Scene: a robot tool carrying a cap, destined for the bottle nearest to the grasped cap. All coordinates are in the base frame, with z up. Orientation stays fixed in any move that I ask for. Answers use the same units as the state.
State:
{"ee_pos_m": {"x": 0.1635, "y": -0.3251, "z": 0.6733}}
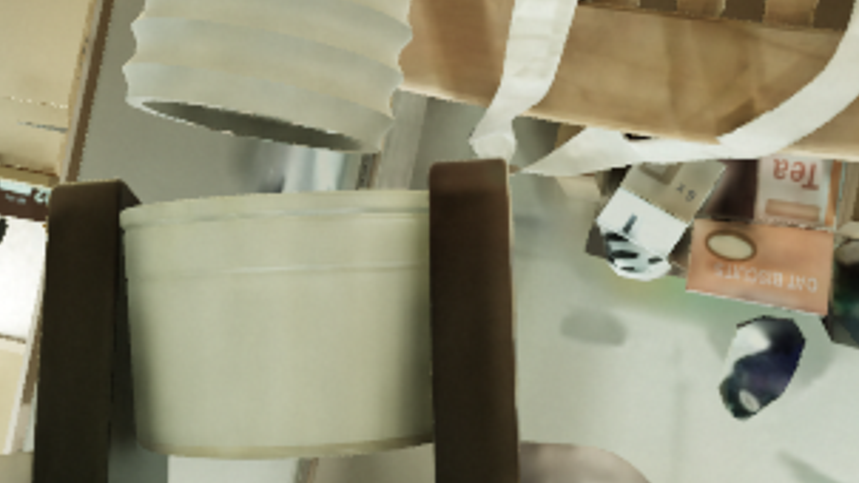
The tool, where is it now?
{"x": 0.1635, "y": -0.3251, "z": 0.6733}
